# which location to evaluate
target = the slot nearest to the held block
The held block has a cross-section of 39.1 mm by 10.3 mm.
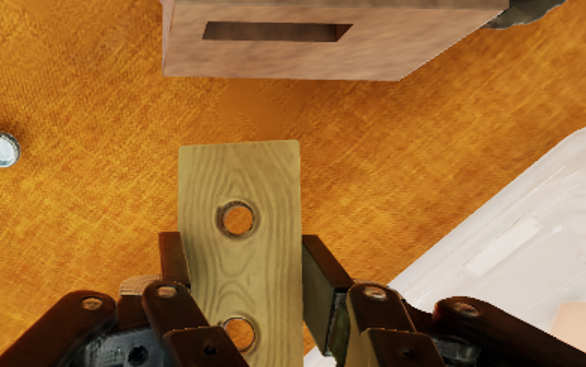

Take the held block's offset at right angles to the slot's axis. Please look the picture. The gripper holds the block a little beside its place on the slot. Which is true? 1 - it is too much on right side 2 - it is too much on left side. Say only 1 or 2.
2

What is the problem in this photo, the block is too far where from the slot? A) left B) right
A

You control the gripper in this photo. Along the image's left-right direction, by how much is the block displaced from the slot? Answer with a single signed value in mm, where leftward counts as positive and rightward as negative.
+11 mm

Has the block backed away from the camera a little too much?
Yes

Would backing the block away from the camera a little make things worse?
Yes
